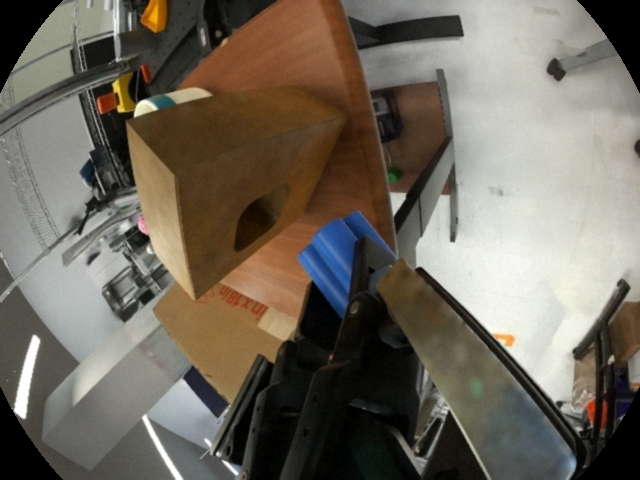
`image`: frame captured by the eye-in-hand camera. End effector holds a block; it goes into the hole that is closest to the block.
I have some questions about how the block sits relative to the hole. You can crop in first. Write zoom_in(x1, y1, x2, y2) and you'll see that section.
zoom_in(180, 80, 400, 300)
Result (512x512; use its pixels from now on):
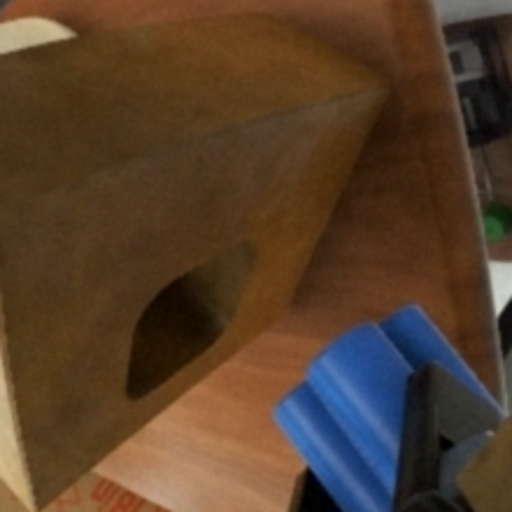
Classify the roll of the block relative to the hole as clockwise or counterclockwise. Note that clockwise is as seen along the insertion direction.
clockwise
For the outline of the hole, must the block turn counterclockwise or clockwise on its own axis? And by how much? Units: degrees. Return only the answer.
counterclockwise, 5°
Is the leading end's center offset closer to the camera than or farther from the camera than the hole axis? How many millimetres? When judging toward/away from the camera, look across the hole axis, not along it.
farther, 4 mm
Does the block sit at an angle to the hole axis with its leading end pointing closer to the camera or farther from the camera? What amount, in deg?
farther, 5°
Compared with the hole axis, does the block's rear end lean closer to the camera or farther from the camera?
closer
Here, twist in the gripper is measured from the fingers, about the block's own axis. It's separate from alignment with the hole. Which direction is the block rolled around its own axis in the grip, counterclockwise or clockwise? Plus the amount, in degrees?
counterclockwise, 10°
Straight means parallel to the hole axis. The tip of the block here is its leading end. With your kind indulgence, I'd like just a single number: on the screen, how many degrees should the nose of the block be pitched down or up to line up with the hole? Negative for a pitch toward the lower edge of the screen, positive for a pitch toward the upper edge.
-13°
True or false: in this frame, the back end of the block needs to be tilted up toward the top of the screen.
True
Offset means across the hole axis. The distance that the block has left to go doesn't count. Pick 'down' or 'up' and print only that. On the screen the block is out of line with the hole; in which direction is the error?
up
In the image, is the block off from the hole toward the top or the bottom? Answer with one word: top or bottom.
top
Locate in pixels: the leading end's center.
(345, 360)
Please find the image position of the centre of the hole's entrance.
(191, 321)
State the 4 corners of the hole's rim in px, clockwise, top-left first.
(137, 302), (266, 227), (227, 335), (122, 413)
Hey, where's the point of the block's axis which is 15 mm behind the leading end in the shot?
(384, 411)
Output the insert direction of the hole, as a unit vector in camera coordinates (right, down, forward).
[-0.77, -0.63, 0.13]
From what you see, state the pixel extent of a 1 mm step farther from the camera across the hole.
1.5
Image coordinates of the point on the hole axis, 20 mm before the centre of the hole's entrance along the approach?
(253, 375)
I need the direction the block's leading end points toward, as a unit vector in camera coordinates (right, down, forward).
[-0.59, -0.78, 0.22]
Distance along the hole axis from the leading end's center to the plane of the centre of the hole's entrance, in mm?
34 mm
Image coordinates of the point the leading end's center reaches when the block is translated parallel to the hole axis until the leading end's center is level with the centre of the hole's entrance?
(238, 273)
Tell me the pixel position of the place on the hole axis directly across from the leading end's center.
(298, 413)
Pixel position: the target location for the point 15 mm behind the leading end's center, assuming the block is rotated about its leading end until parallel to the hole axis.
(395, 401)
